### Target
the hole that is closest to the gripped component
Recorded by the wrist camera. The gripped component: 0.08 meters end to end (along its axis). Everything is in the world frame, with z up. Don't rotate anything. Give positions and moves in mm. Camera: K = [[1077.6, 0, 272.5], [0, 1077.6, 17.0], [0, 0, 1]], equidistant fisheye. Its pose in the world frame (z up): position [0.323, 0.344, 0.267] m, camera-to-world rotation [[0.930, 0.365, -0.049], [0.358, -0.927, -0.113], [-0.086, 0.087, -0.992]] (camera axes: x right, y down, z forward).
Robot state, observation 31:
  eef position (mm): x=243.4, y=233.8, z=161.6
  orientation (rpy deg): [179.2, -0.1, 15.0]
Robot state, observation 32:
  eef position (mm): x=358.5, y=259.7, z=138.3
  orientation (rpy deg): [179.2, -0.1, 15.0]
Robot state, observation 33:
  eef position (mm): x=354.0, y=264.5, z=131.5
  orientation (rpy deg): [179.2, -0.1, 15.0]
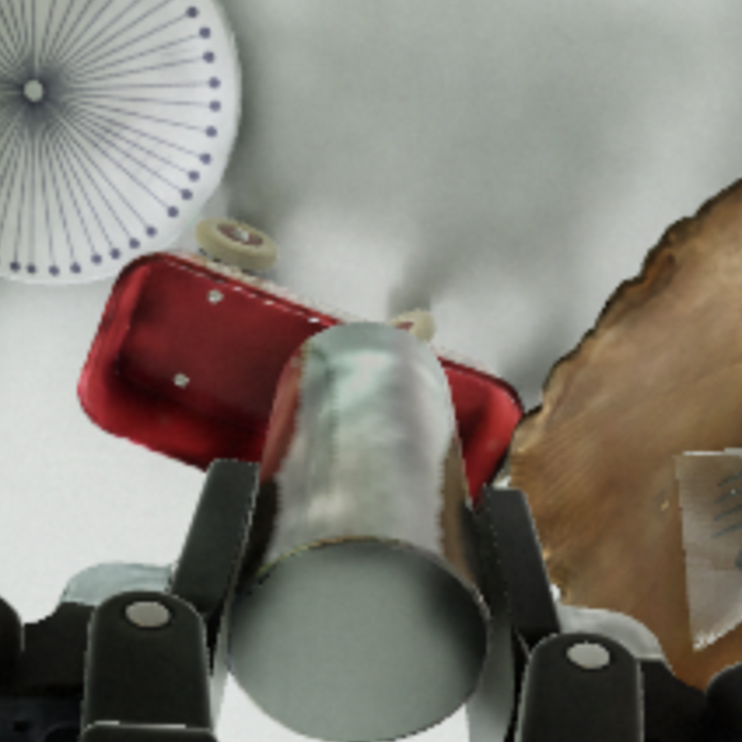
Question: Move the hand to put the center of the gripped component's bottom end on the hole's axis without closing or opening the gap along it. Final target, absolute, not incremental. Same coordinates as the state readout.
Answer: x=348.2, y=239.6, z=131.5
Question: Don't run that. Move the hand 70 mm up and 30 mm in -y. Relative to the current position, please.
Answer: x=0.0, y=-30.0, z=70.0
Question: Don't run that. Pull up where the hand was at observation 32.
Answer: x=358.5, y=259.7, z=138.3
